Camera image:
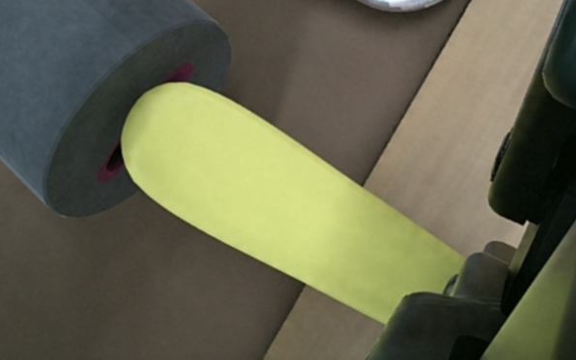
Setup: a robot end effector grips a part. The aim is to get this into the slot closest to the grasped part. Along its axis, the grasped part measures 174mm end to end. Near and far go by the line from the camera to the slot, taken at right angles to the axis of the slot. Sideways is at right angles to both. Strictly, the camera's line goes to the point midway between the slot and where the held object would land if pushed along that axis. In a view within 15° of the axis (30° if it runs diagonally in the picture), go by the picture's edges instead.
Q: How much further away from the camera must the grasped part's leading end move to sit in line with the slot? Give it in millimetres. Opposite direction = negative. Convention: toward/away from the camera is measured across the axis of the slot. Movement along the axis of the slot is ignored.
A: 14.2
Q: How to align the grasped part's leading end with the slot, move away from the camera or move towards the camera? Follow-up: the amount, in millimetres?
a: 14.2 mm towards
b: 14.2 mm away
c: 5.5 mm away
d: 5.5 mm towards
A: b
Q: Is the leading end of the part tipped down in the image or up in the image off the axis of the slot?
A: down
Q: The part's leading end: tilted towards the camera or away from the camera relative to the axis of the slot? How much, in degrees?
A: 5° away
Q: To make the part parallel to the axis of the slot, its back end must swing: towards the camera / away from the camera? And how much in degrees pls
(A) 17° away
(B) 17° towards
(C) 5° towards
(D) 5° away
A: D
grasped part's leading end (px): x=130, y=113
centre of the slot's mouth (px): x=145, y=122
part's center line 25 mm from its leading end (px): x=231, y=175
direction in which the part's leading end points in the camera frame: [-0.81, -0.42, 0.41]
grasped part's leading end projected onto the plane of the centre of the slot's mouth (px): x=120, y=103
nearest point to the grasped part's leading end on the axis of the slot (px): x=155, y=131
